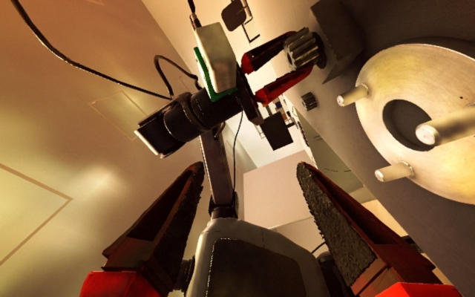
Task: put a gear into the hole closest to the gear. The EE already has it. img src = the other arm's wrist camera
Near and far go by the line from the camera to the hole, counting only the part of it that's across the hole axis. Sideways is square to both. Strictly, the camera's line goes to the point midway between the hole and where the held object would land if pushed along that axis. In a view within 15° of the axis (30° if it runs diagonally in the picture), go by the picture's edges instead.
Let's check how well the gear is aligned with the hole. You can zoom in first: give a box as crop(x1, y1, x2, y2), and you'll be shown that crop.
crop(240, 0, 360, 120)
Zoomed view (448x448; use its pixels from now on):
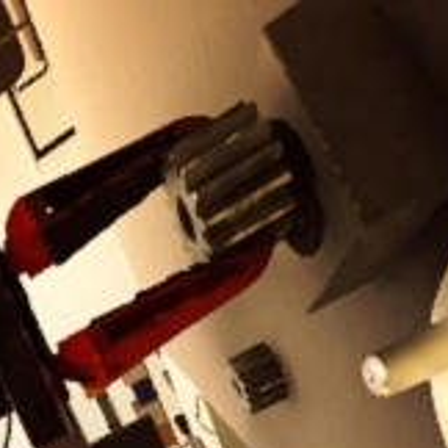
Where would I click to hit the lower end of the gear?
[263, 172]
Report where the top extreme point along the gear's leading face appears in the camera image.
[240, 101]
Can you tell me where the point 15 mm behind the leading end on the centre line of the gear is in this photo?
[217, 201]
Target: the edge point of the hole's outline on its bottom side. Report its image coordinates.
[310, 257]
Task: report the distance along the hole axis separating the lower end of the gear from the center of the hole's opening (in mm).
8
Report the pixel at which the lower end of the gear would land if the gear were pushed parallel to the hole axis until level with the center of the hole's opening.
[290, 156]
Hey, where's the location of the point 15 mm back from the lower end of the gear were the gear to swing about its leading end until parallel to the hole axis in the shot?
[217, 201]
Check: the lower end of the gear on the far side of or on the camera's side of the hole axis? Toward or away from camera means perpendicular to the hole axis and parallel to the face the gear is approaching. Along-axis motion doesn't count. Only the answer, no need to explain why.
camera's side
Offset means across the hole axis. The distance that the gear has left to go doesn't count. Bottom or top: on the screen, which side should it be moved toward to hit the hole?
bottom
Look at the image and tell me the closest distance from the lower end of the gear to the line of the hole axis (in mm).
13
